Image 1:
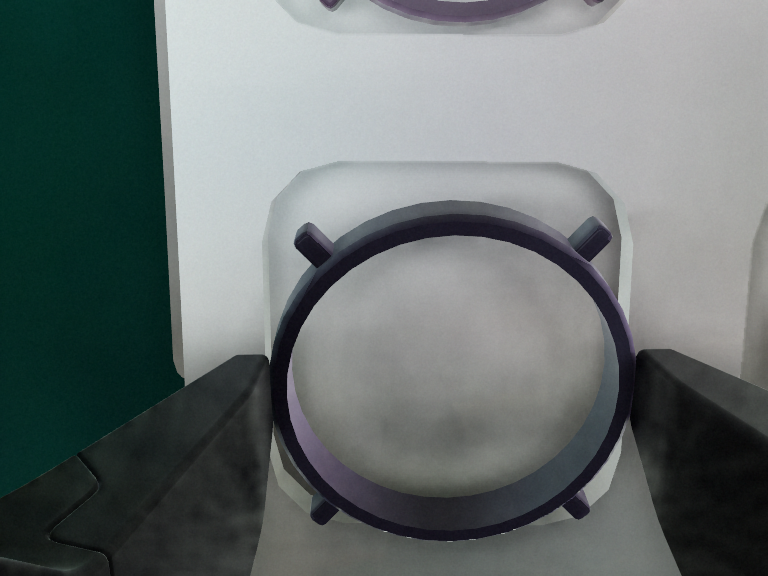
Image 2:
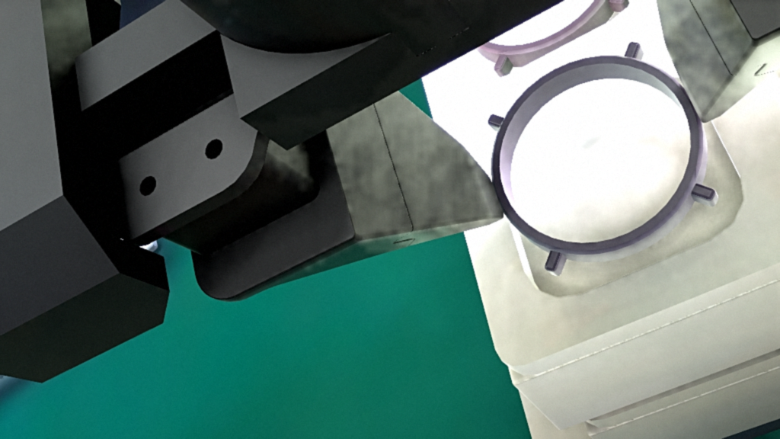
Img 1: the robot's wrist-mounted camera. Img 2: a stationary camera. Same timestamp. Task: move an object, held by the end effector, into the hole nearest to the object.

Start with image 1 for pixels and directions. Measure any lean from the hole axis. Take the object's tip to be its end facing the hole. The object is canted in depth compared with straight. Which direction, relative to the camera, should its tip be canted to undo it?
Away from the camera

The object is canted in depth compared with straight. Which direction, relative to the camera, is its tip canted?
Toward the camera

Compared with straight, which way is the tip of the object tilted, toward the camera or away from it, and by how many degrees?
Toward the camera, 11°

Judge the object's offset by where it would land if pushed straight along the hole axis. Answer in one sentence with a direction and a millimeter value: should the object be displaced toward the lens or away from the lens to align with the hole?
It should be displaced 0.9 mm toward the lens.
